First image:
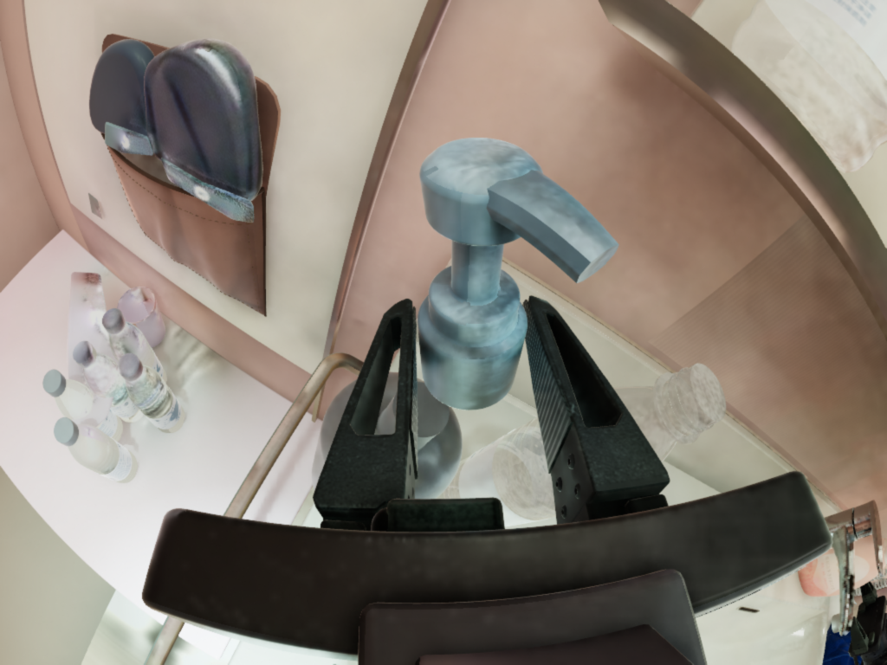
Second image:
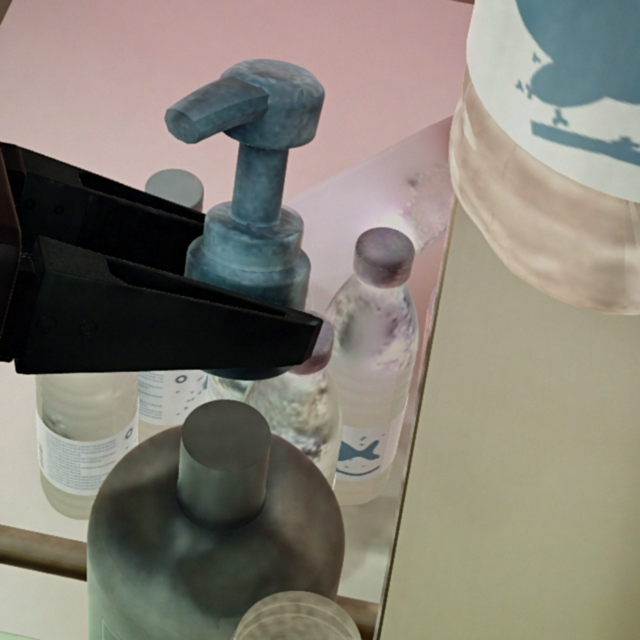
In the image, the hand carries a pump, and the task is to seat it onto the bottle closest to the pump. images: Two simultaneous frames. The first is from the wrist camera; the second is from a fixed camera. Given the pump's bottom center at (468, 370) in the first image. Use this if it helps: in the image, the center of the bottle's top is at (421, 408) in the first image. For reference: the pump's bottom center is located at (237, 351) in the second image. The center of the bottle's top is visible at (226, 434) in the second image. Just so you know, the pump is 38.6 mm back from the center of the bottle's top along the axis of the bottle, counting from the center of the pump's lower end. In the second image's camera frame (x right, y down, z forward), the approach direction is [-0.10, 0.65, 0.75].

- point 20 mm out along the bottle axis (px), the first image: (438, 390)
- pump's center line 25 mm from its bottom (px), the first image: (472, 318)
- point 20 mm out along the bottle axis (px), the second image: (230, 387)
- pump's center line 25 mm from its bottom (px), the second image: (249, 259)
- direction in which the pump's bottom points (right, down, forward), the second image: [-0.14, 0.88, 0.45]
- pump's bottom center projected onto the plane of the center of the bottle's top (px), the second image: (228, 445)
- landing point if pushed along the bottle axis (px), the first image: (429, 410)
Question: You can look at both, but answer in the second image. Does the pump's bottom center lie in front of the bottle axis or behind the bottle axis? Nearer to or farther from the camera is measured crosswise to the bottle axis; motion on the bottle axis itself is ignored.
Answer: in front
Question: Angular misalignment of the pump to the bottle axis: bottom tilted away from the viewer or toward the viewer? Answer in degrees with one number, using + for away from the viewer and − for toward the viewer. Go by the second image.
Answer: -22
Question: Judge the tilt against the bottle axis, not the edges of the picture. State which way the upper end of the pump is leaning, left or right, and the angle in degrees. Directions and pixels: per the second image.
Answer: Right, 2 degrees
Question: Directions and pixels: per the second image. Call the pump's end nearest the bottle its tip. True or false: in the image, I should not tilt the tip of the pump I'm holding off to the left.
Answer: True
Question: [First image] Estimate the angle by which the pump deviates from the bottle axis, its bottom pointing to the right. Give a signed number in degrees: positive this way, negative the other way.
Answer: 21
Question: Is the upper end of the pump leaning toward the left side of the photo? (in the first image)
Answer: Yes
